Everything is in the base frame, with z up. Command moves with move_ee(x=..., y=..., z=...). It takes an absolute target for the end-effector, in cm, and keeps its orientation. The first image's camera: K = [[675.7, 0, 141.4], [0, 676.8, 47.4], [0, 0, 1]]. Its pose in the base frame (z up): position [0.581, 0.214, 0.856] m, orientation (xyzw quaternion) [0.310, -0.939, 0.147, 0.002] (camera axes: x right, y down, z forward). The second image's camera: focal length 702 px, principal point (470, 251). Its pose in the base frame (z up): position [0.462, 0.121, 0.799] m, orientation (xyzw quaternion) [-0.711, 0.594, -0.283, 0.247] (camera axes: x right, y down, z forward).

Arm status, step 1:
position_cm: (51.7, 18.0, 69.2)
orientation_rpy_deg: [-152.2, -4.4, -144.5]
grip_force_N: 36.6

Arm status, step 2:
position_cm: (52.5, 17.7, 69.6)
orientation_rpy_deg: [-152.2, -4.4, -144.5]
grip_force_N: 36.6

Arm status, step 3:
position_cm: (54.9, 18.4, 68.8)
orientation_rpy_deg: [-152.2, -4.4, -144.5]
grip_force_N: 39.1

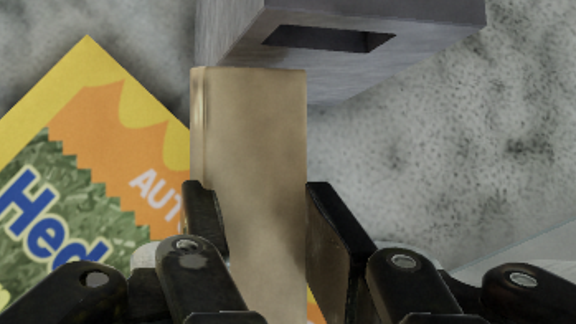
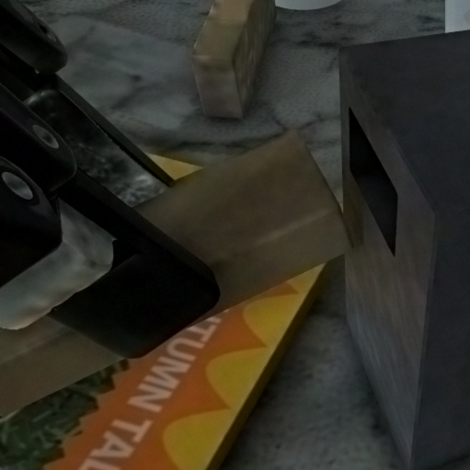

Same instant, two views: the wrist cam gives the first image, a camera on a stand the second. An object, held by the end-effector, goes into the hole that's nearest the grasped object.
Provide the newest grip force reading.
39.1 N
